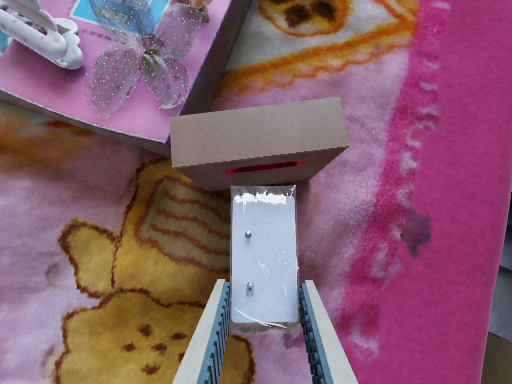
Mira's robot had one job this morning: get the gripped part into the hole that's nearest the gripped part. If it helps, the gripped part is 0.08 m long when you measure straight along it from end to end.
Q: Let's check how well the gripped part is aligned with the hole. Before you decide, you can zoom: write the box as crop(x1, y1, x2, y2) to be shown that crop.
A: crop(120, 100, 370, 350)
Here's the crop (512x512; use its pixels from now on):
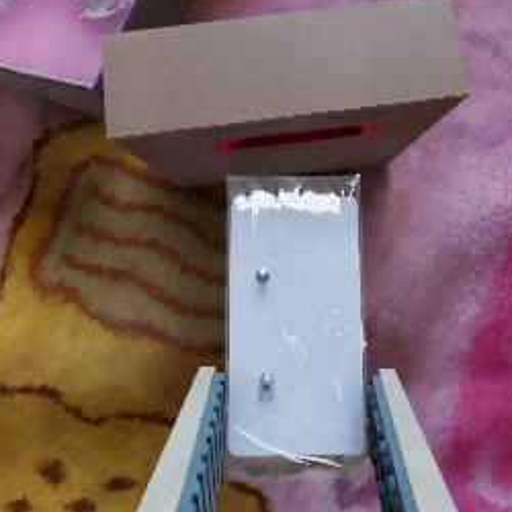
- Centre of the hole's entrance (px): (295, 137)
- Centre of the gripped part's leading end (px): (293, 174)
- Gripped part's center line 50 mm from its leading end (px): (294, 357)
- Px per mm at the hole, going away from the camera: 0.9
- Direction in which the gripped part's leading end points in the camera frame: [0.00, -0.99, 0.14]
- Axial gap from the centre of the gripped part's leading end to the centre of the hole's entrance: 11.3 mm
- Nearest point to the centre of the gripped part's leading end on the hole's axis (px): (300, 175)
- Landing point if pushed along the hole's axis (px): (288, 137)
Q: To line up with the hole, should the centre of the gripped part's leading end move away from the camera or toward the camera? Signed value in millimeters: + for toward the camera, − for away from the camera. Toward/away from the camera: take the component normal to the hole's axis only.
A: -1.8
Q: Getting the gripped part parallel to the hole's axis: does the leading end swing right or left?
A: Left
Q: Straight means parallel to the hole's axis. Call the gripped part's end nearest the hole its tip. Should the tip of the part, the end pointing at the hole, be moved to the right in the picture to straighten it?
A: No
